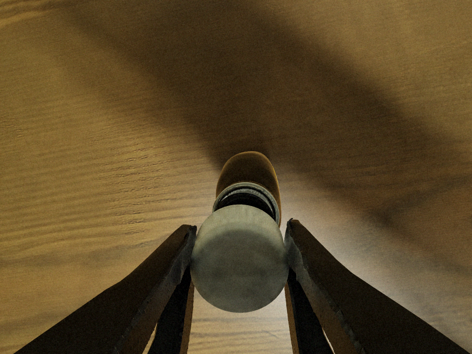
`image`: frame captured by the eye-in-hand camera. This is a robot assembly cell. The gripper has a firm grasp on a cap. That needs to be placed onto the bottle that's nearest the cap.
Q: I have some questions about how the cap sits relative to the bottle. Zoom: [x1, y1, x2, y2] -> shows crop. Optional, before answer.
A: [150, 140, 320, 310]
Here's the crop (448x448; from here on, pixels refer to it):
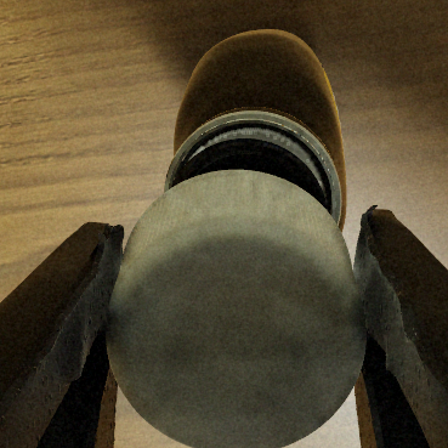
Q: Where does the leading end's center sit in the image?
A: [236, 279]
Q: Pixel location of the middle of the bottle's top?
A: [245, 220]
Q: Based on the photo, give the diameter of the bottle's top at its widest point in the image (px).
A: 166
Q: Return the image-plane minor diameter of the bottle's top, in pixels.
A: 158
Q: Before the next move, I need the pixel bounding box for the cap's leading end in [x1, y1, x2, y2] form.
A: [122, 169, 351, 381]
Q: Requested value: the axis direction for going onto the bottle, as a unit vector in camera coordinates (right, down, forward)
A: [0.11, -0.10, 0.99]
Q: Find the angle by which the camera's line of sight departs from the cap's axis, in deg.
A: 26
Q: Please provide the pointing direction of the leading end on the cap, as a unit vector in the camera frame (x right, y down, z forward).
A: [0.01, -0.21, 0.98]
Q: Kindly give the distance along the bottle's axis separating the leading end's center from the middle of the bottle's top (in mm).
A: 14.6
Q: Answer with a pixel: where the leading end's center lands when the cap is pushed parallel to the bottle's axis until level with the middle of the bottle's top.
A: [245, 244]
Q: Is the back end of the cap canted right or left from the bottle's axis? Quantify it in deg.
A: 7° right
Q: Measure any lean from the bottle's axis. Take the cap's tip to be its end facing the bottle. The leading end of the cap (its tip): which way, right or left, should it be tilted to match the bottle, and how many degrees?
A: Right, 7°
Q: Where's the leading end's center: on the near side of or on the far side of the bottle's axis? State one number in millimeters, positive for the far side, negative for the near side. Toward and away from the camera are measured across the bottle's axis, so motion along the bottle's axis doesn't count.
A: +3.6
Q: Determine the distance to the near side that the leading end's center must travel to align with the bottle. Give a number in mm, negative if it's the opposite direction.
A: +3.6
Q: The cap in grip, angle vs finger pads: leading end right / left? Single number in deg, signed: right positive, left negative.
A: 0
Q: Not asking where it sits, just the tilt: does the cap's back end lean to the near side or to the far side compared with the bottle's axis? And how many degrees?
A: 5° to the far side
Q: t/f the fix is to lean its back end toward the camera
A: true
